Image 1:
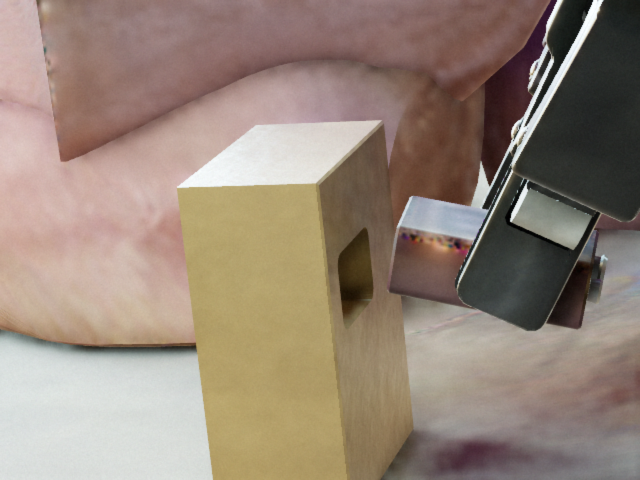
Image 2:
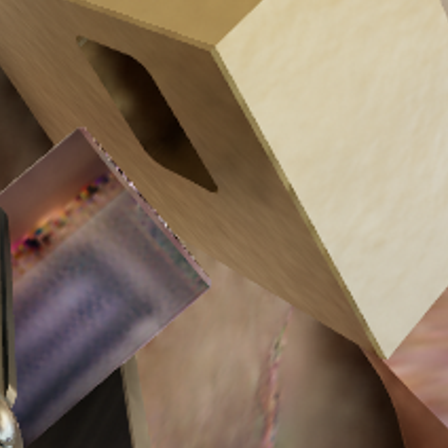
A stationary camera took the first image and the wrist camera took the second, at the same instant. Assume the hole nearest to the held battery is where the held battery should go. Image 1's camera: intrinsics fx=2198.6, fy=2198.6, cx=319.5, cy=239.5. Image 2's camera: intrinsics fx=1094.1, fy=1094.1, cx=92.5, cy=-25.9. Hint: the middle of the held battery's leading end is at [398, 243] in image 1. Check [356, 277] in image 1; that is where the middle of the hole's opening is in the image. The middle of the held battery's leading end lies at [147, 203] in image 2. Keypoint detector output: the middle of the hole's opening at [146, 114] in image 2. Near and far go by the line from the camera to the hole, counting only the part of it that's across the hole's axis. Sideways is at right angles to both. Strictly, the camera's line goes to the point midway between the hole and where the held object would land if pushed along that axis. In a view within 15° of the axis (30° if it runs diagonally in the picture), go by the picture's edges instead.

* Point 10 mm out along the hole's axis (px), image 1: [397, 276]
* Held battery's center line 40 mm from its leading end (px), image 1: [568, 275]
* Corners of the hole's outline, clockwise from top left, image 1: [367, 223], [374, 296], [344, 333], [336, 257]
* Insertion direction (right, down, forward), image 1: [-0.96, 0.02, 0.29]
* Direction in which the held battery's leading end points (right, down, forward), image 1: [-0.97, -0.19, 0.12]
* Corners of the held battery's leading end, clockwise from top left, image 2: [76, 117], [171, 230], [220, 291], [118, 171]
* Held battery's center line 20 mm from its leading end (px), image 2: [37, 298]
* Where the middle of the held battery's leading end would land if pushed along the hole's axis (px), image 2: [191, 158]
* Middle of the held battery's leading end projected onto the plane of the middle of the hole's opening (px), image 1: [360, 244]

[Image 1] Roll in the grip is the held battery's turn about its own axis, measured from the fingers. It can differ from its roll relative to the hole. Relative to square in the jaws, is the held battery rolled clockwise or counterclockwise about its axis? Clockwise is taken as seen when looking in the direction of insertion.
Clockwise

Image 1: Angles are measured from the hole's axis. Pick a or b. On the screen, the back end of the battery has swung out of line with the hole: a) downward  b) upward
a

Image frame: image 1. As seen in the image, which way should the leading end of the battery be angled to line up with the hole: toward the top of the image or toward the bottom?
bottom

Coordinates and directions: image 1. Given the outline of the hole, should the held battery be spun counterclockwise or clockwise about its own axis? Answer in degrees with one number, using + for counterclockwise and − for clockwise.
-3

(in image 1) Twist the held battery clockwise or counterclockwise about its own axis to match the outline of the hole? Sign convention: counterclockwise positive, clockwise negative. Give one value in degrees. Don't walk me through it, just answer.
-3

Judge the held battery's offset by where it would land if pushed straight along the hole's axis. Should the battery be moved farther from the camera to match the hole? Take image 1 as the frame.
No

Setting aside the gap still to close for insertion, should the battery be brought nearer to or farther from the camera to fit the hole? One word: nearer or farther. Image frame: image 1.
nearer

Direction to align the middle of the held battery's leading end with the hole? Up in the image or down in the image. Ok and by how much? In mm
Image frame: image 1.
Down, 7.8 mm

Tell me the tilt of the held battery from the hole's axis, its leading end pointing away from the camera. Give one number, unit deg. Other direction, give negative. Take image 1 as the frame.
-10

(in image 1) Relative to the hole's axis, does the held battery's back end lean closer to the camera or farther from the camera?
Farther

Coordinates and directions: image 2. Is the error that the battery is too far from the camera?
No

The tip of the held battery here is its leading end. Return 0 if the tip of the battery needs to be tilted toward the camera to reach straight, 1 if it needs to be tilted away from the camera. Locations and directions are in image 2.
1

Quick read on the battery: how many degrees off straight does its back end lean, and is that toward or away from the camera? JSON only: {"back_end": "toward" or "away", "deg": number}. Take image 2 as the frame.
{"back_end": "away", "deg": 15}
